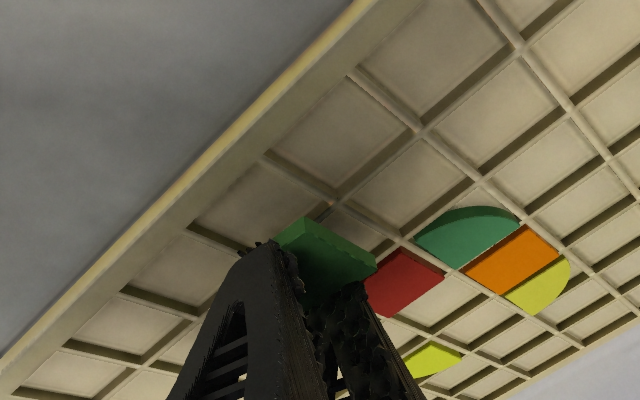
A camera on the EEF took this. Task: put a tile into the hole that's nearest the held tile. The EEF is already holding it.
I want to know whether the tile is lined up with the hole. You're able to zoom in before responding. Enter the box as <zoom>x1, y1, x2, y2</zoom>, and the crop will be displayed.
<zoom>90, 30, 460, 400</zoom>
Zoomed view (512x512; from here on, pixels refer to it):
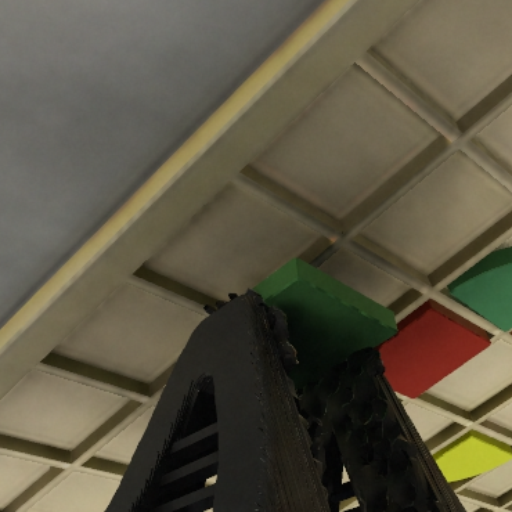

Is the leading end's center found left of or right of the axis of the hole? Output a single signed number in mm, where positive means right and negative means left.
8

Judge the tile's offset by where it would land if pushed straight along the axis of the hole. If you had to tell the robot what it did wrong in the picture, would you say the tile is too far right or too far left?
I'd say it's too far right.

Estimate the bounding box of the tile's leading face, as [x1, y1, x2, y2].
[196, 255, 395, 373]

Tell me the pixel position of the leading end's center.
[296, 320]

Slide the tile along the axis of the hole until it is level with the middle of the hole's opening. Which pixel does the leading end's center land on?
[280, 265]

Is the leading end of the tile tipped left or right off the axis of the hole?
Right

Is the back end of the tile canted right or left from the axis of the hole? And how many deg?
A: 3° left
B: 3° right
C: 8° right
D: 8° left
D

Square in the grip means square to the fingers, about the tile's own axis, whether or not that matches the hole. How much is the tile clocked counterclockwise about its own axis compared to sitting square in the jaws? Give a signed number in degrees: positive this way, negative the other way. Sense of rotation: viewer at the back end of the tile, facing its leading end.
-1

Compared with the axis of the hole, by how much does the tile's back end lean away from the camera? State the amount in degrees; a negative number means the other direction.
2

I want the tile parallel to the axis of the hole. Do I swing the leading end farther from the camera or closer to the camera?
Farther

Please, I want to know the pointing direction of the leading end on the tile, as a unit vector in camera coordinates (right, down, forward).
[-0.11, -0.74, 0.67]

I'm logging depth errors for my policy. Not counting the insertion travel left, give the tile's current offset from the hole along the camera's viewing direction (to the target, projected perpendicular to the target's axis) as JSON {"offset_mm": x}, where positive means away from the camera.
{"offset_mm": 5}

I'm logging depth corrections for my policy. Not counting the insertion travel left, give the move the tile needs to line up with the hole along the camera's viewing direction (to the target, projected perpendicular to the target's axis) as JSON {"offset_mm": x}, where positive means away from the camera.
{"offset_mm": -5}

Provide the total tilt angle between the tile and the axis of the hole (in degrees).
8°
